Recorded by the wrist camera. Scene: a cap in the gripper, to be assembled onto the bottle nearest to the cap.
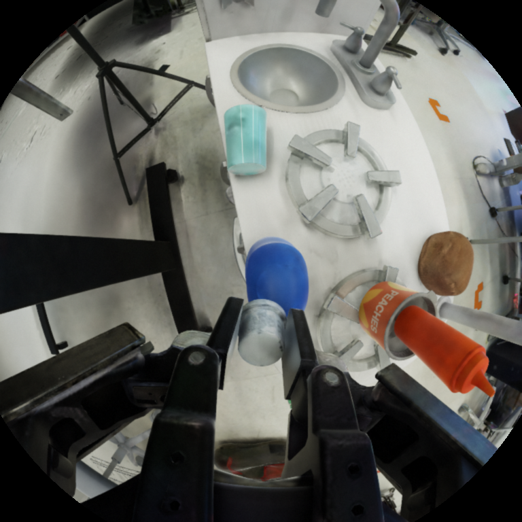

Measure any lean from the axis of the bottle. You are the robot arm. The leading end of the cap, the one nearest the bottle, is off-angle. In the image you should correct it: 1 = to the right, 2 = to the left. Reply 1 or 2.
2
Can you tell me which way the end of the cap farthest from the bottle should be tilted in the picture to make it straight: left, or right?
Right
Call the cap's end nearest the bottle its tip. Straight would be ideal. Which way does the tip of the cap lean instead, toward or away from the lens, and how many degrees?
Toward the lens, 10°
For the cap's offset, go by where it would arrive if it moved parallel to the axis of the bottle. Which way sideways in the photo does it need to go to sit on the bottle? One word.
right
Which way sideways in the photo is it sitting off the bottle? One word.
left
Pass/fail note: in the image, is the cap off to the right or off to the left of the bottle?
Off to the left
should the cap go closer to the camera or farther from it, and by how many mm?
closer to the camera, 7 mm
